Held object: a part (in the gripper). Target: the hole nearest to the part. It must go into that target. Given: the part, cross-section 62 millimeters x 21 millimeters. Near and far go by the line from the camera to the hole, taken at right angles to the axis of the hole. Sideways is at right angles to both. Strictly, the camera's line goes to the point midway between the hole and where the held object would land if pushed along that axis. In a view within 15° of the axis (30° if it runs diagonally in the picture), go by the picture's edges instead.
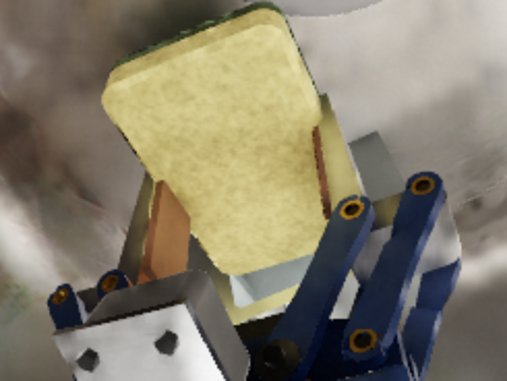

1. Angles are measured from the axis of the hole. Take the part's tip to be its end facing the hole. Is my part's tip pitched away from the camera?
No.
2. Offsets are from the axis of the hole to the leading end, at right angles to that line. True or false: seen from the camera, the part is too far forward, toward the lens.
False
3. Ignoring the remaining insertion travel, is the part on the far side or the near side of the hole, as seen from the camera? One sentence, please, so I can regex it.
It is on the far side.
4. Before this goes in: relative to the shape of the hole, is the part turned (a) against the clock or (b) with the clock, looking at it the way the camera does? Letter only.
b
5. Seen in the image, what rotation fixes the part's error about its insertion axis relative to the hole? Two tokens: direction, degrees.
anticlockwise 8
